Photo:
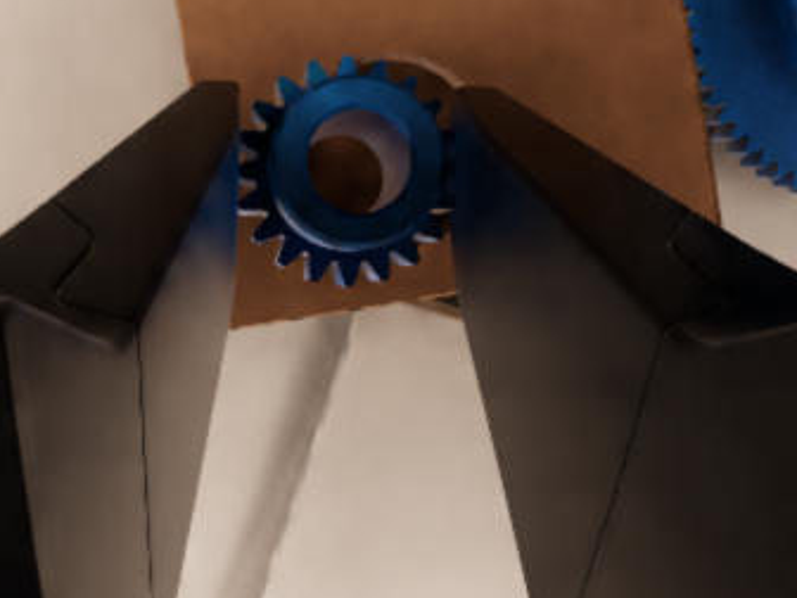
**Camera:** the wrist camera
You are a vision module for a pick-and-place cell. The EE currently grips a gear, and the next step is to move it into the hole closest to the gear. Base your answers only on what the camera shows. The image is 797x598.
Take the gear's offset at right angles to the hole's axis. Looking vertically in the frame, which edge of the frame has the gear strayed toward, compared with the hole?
The bottom edge
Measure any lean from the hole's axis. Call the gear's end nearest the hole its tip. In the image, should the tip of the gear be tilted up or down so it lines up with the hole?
up
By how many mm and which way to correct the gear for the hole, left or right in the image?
6.1 mm right
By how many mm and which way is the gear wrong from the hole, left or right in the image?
6.1 mm left
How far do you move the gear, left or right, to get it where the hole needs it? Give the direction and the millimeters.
6.1 mm right
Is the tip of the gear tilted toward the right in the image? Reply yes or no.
no
